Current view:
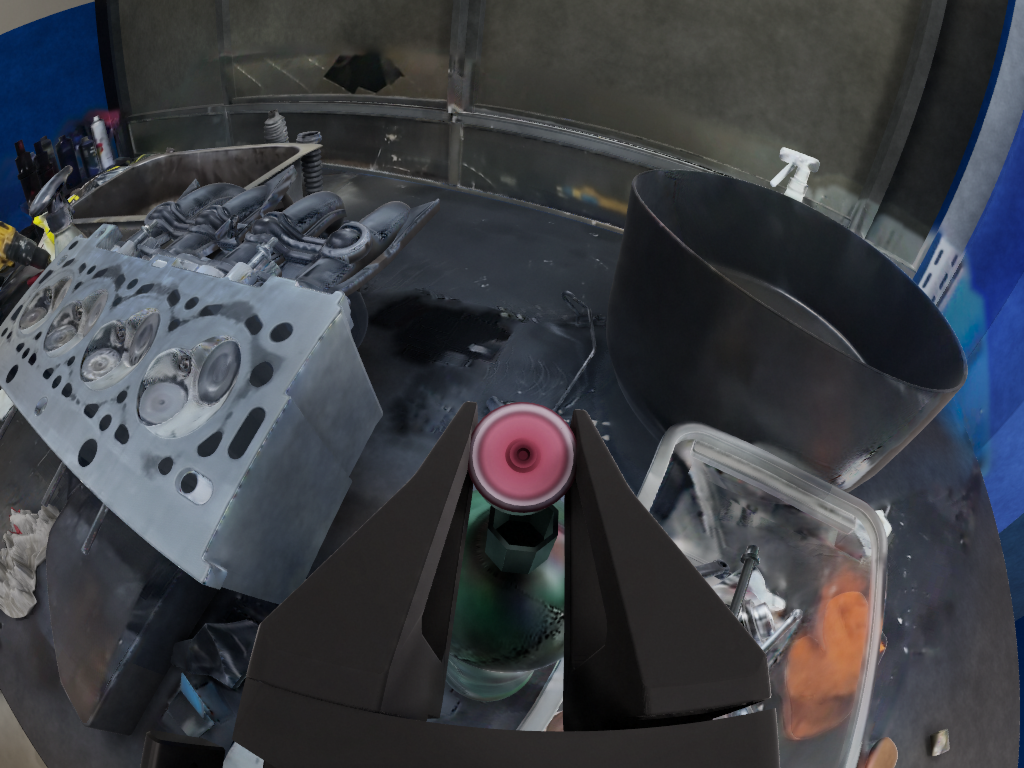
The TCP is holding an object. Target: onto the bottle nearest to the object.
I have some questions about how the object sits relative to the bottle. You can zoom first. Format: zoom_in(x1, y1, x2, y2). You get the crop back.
zoom_in(430, 380, 680, 630)
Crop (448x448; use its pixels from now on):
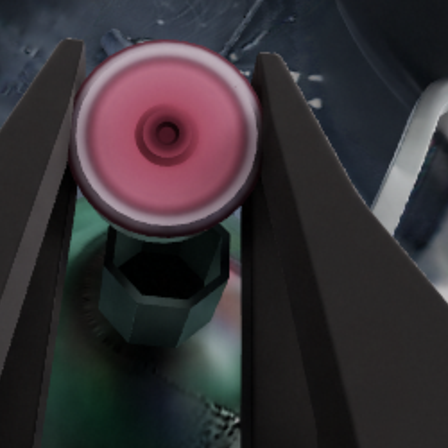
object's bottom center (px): [162, 157]
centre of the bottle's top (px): [168, 250]
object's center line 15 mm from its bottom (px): [165, 141]
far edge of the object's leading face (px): [181, 75]
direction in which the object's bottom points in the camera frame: [-0.01, 0.32, 0.95]
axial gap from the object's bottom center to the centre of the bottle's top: 10.8 mm
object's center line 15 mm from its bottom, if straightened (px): [175, 94]
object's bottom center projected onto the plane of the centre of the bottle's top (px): [154, 194]

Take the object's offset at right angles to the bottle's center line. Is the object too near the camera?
No

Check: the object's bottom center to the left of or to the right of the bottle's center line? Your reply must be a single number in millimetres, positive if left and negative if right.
4.1

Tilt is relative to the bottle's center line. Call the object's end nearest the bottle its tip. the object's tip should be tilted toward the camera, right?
yes

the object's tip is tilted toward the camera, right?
no
